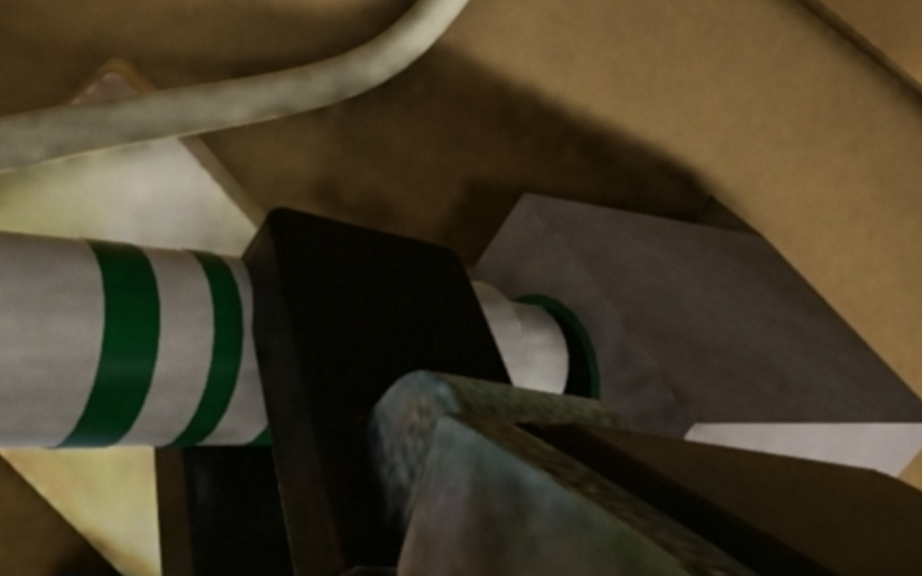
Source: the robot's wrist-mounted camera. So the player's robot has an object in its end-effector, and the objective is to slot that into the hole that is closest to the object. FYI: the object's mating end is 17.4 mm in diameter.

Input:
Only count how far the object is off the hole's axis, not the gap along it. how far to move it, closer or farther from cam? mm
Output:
farther, 1.6 mm
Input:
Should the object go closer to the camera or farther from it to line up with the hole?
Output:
Farther
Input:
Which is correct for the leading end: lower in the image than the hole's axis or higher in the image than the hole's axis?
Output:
higher
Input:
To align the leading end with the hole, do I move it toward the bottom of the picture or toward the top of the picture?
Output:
down
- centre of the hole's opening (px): (531, 386)
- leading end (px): (527, 362)
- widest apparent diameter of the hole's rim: 167 px
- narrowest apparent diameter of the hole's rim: 114 px
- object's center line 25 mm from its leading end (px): (357, 354)
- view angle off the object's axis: 44.6°
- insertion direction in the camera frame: [0.75, 0.22, 0.63]
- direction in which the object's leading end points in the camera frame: [0.75, 0.22, 0.63]
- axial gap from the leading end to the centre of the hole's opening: 2.4 mm
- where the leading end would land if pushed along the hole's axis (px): (541, 362)
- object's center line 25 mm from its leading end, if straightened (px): (357, 354)
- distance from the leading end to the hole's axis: 3.2 mm
